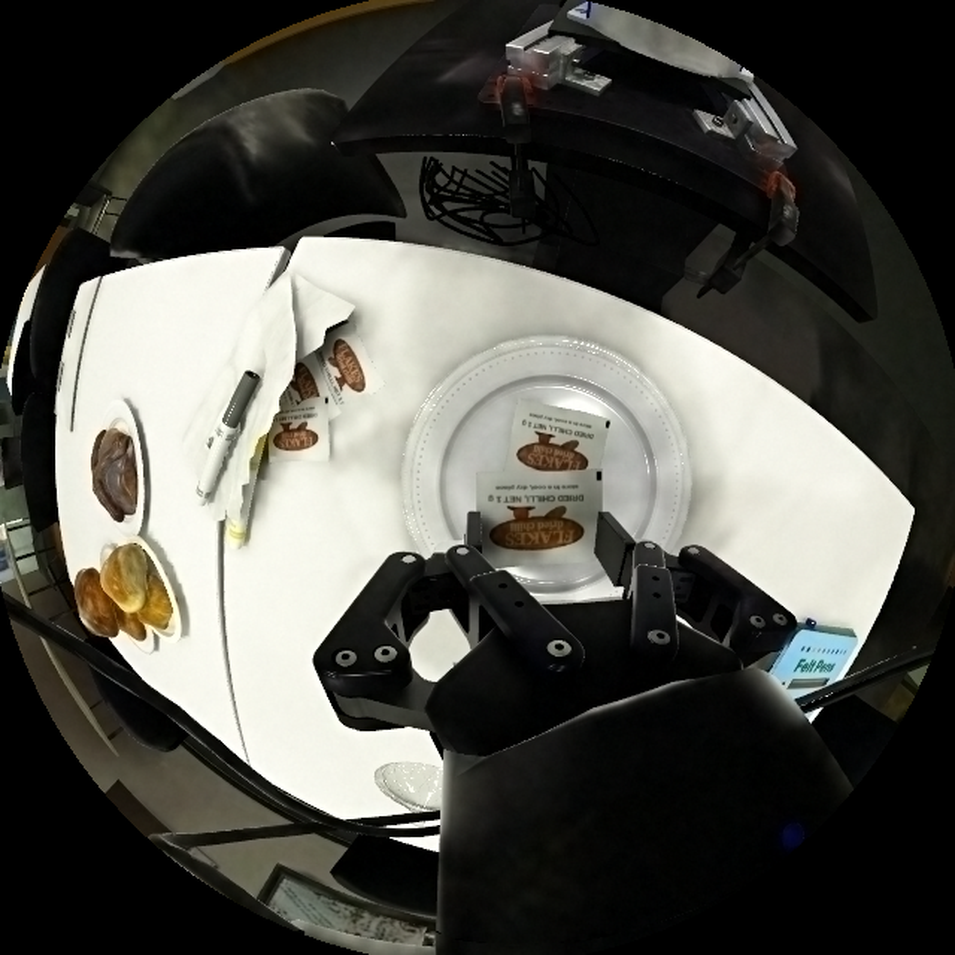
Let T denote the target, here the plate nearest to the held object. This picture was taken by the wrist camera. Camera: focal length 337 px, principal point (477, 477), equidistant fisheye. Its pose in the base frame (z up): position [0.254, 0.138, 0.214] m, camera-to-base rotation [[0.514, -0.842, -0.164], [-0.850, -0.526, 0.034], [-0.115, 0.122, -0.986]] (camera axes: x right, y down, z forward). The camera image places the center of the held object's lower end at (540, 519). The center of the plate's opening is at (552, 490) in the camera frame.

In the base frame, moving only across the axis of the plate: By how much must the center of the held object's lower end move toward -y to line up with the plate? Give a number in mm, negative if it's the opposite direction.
4.6
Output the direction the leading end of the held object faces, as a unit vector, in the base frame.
[-0.12, 0.07, -0.99]
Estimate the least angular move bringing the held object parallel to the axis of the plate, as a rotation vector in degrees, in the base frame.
[-4, -7, 0]
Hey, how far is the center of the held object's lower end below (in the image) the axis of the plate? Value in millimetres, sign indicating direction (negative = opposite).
7.7
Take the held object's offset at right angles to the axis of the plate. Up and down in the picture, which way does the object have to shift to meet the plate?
Up
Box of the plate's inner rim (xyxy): [411, 345, 683, 618]
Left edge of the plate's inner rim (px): (410, 488)
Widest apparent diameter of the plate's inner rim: 275 px
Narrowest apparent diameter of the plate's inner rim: 270 px
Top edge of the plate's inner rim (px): (552, 345)
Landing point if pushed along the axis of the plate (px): (535, 502)
